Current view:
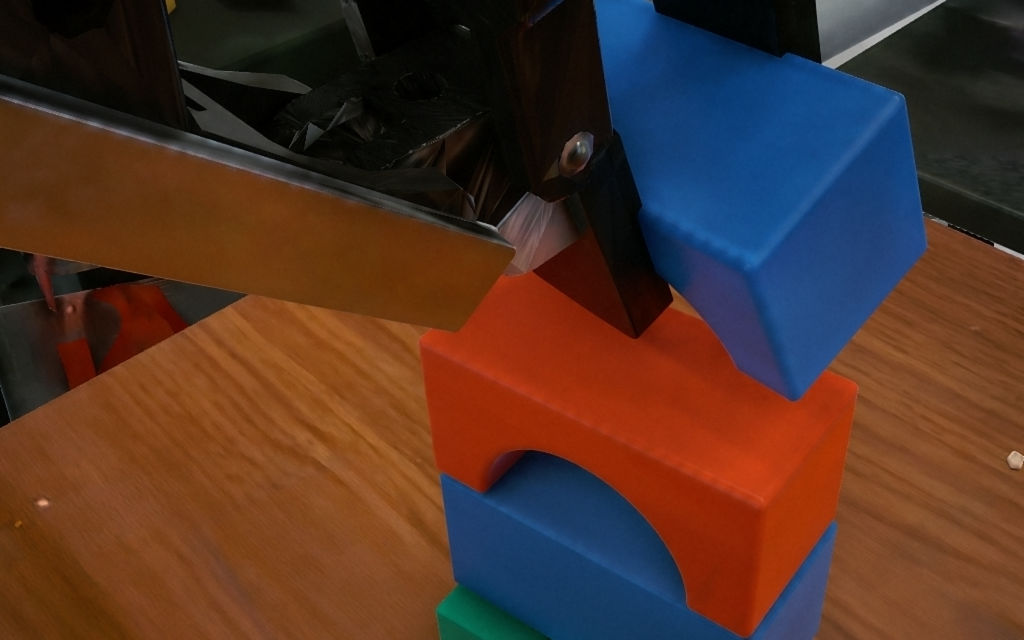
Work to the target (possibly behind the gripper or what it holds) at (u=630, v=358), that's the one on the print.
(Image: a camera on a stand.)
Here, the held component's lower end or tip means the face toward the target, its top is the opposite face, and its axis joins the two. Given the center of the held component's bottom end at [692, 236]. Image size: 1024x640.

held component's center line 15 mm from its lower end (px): [665, 169]
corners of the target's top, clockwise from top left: [412, 338], [527, 244], [864, 380], [764, 509]
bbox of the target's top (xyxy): [412, 244, 864, 509]
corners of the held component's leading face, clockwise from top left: [612, 103], [932, 248], [796, 408], [493, 226]
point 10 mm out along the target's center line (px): [630, 306]
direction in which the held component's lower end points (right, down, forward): [0.36, 0.55, 0.75]
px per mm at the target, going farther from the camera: 4.5
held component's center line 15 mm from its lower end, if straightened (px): [697, 147]

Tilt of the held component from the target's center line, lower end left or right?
right

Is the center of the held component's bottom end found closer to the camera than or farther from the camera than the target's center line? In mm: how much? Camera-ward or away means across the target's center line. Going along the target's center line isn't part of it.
9.2 mm farther

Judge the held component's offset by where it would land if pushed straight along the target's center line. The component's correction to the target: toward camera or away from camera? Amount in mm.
Toward camera, 9.2 mm.

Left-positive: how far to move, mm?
8.5 mm

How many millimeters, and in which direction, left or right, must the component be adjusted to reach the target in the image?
8.5 mm, left

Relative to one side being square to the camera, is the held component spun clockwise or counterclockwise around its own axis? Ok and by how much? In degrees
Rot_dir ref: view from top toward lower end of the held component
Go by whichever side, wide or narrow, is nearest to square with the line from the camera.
32° counterclockwise

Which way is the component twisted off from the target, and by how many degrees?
Clockwise, 11°

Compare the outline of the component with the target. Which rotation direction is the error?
Clockwise

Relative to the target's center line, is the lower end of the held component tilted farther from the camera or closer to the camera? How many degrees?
16° farther

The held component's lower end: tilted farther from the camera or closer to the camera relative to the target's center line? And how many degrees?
16° farther
